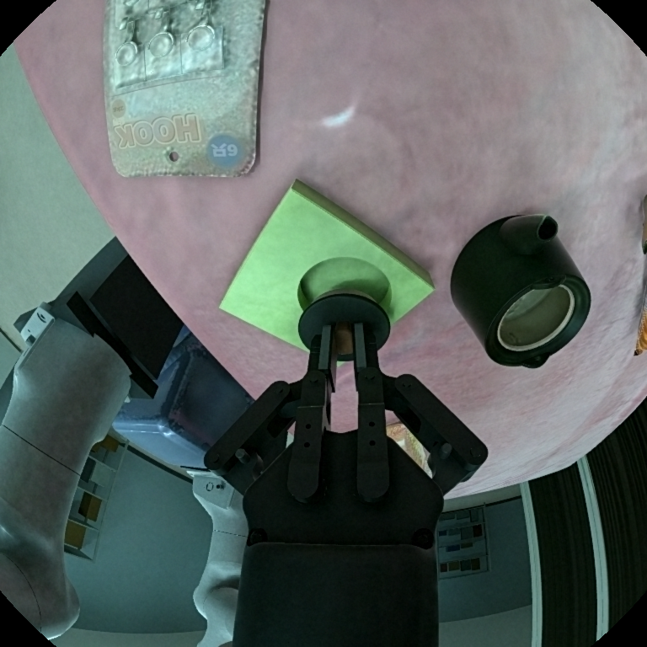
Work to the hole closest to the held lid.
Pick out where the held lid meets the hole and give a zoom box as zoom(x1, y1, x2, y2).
zoom(240, 200, 440, 400)
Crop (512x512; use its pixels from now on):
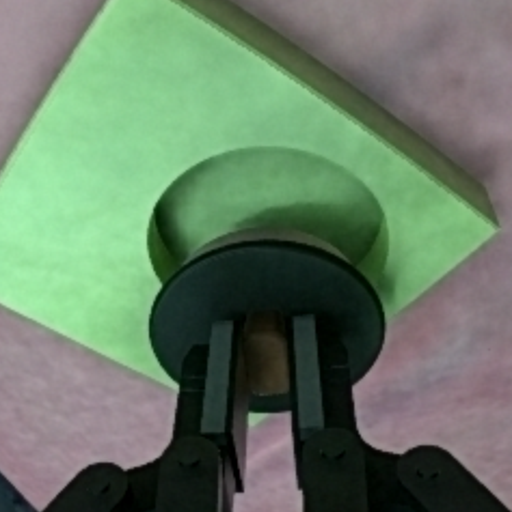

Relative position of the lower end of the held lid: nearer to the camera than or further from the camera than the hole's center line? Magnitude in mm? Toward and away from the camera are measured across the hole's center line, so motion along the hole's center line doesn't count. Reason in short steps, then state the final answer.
Leading end at (266, 302), hole at (268, 249)
Gap along the axis ≈ 2.6 mm
Pushed straight in, it lands at (266, 296)
Its miss has a component of 46.6 px further from the camera
Scale that way ≈ 2.85 px/mm
Offset = 46.6 / 2.85 = 16.4 mm
Final answer: further, 16.4 mm

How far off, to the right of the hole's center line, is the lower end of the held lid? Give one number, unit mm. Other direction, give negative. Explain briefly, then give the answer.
Leading end at (266, 302), hole at (268, 249)
Gap along the axis ≈ 2.6 mm
Pushed straight in, it lands at (266, 296)
Its miss has a component of 0.6 px to the left
Scale that way ≈ 3.82 px/mm
Offset = 0.6 / 3.82 = 0.2 mm
Final answer: -0.2
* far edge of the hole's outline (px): (266, 333)
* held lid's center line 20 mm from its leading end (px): (267, 357)
